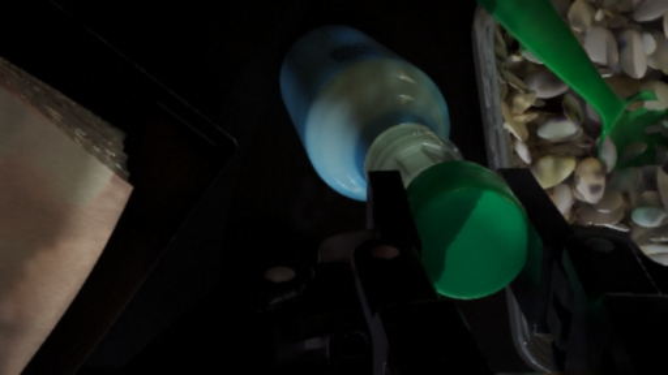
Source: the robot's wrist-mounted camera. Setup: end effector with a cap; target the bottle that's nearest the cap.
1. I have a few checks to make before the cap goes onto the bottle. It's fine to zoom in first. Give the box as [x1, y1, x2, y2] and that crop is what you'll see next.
[330, 130, 520, 320]
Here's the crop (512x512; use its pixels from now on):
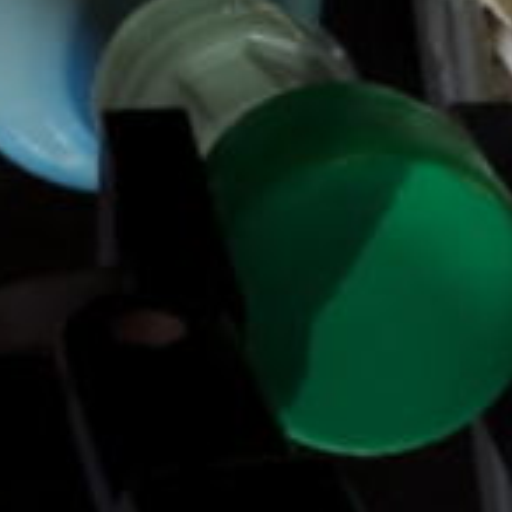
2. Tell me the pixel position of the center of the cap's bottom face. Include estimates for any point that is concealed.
(332, 226)
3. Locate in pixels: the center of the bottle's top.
(290, 193)
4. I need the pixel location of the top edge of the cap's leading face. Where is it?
(339, 79)
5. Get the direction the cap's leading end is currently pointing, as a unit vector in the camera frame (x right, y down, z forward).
[-0.03, -0.29, 0.96]
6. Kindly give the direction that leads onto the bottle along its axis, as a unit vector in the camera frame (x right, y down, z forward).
[-0.16, -0.32, 0.93]
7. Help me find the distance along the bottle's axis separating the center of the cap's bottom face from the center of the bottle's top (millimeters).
12.6
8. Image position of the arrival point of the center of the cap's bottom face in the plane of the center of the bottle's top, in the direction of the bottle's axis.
(288, 175)
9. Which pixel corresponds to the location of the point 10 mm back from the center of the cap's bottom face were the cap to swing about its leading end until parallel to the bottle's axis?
(372, 271)
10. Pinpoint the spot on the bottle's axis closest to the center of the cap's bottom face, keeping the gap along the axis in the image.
(334, 245)
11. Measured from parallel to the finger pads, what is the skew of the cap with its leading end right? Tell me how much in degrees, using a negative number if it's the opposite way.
0
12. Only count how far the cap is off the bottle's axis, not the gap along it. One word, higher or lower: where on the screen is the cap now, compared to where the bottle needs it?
higher
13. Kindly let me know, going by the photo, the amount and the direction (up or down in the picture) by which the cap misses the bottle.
Up, 1.8 mm
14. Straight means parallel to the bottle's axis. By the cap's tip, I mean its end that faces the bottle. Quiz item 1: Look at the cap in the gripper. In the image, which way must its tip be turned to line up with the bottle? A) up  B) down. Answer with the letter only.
A
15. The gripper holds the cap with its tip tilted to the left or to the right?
The tip is tilted to the right.
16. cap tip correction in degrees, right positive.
-7
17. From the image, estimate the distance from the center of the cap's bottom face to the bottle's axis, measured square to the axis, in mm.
1.8
